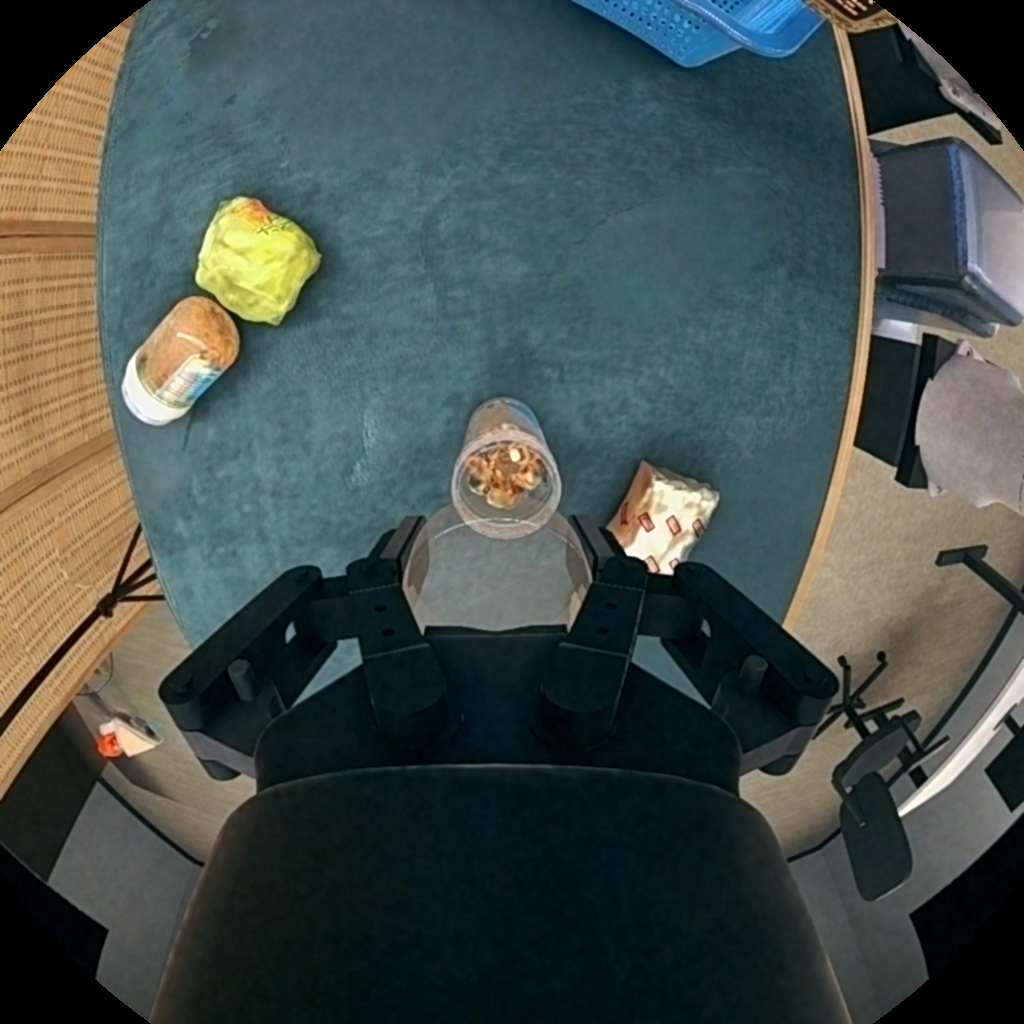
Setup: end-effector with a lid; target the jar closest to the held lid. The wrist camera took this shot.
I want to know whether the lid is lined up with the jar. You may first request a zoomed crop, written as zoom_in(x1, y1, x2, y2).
zoom_in(370, 360, 730, 720)
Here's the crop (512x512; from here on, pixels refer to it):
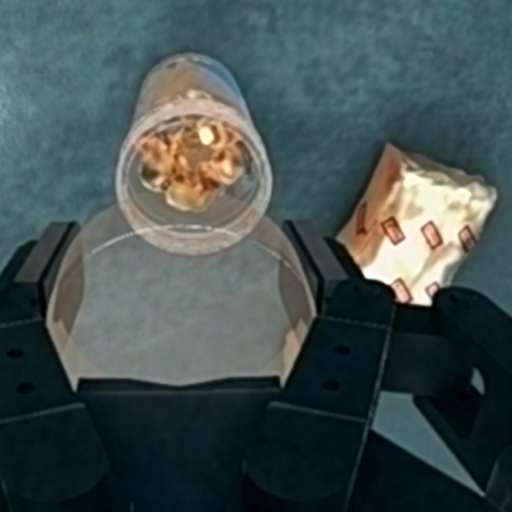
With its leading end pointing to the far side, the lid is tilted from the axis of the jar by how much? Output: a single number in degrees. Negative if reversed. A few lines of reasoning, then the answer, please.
Leading end at [181, 302]
10 mm back along its center line: [181, 330]
If it were straight, that would be at [181, 329]
The difference has a component of 0.2 px to the far side
At about 3.92 px/mm, that's 0.2 / 3.92 = 0.1 mm
Its back end leans asin(0.1 / 10) = 1° that way, so its leading end points to the near side
Answer: -1
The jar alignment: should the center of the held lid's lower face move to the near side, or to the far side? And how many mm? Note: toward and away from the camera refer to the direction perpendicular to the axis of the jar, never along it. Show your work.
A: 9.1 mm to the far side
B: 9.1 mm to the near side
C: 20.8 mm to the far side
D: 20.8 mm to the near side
Leading end at [181, 302], jar at [193, 186]
Gap along the axis ≈ 86.3 mm
Pushed straight on, it lands at [180, 162]
Its miss has a component of 24.2 px to the near side
Scale that way ≈ 2.67 px/mm
Offset = 24.2 / 2.67 = 9.1 mm
Answer: A
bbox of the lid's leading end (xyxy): [57, 188, 304, 394]
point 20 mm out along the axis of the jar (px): [195, 210]
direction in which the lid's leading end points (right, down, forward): [-0.04, -0.44, 0.90]
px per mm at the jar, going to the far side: 2.6
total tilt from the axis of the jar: 0°
